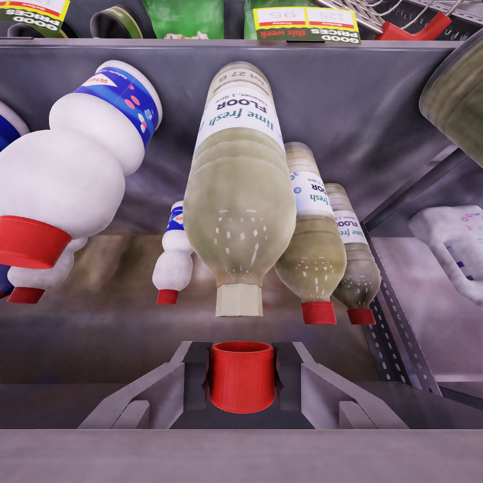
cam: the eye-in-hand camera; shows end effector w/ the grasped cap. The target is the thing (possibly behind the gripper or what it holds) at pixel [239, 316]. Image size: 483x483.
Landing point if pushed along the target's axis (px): (242, 316)
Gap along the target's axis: 13.1 mm
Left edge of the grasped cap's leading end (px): (211, 345)

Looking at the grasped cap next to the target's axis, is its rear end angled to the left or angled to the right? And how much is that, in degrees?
Left, 1°
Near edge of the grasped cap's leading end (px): (242, 353)

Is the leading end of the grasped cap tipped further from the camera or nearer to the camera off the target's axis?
Nearer

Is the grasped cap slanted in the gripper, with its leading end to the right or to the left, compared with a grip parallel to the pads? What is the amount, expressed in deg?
0°
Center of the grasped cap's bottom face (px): (242, 345)
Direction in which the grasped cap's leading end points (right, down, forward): [0.01, -0.91, 0.42]
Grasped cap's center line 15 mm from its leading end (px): (242, 385)
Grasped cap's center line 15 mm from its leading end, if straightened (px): (242, 385)
